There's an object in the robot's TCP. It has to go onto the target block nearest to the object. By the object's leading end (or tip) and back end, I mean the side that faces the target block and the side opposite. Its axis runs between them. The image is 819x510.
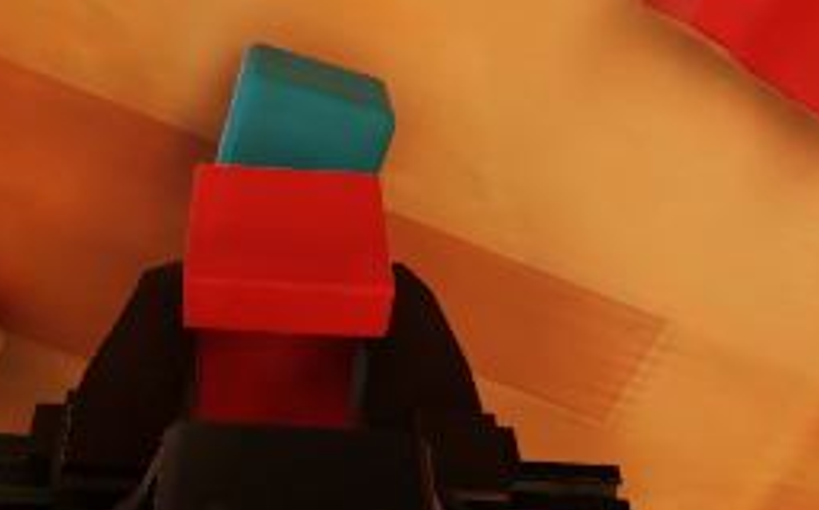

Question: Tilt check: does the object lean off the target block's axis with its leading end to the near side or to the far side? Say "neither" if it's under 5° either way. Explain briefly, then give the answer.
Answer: If it were straight, the object would be seen about 25° from end-on
It's seen about 41° from end-on
Its back end leans 41 - 25 = 16° to the far side, so its leading end points to the near side
Answer: near side

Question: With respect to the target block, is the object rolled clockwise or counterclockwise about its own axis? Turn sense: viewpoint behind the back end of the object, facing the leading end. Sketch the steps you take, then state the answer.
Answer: Across its leading end, its midline runs from x=194, y=303 to x=357, y=312
Matched to the target block, that would run from x=196, y=290 to x=354, y=325
So it's rolled about 12° counterclockwise
Answer: counterclockwise

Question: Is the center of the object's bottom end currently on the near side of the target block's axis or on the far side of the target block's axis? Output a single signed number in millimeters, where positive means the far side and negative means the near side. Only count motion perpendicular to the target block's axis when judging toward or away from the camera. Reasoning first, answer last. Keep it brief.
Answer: Leading end at x=276, y=308, target block at x=275, y=247
Gap along the axis ≈ 14.3 mm
Pushed straight on, it lands at x=277, y=276
Its miss has a component of 29.2 px to the far side
Scale that way ≈ 4.86 px/mm
Offset = 29.2 / 4.86 = 6.0 mm
Answer: 6.0

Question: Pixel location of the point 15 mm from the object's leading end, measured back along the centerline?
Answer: x=276, y=367

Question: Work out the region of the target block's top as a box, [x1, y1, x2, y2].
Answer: [164, 73, 399, 397]

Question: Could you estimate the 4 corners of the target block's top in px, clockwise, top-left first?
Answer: x=243, y=73, x=399, y=120, x=302, y=397, x=164, y=361

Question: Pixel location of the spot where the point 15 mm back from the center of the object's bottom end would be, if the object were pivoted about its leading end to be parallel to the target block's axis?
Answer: x=275, y=346

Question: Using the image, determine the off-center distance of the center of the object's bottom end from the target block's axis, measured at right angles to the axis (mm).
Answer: 6.0
